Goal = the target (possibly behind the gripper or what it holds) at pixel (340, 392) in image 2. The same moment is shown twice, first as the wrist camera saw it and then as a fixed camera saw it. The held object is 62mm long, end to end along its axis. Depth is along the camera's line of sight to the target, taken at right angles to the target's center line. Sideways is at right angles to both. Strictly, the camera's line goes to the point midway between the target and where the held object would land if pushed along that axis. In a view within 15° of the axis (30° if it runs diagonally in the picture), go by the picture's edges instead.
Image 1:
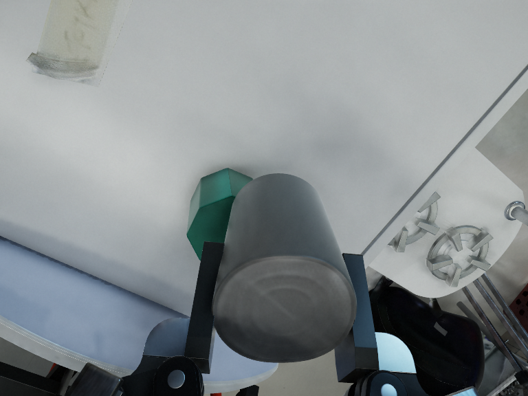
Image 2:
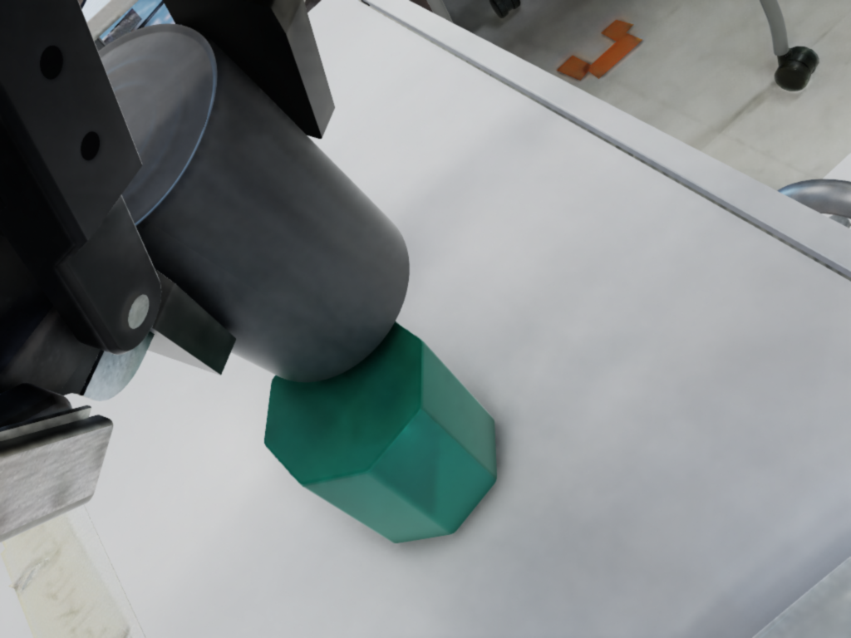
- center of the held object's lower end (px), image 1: (277, 215)
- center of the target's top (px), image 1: (230, 234)
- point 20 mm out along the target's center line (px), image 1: (232, 258)
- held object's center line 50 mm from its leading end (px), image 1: (282, 288)
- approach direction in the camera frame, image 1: [-0.14, -0.40, 0.91]
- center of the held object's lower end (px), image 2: (326, 292)
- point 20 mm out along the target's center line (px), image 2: (284, 346)
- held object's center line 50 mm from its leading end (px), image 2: (164, 174)
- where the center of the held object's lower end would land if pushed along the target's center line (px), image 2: (336, 301)
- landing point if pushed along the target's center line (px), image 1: (276, 211)
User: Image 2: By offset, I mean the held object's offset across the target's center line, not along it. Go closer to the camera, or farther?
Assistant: Closer.
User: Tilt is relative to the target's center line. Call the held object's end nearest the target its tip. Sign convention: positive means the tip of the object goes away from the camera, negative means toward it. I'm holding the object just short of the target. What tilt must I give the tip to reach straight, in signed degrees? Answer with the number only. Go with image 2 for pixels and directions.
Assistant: -6
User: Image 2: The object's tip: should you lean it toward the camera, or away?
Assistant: toward
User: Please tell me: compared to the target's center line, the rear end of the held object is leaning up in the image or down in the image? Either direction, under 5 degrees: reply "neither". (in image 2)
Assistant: down
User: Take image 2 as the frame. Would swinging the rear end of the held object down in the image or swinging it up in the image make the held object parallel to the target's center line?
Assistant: up
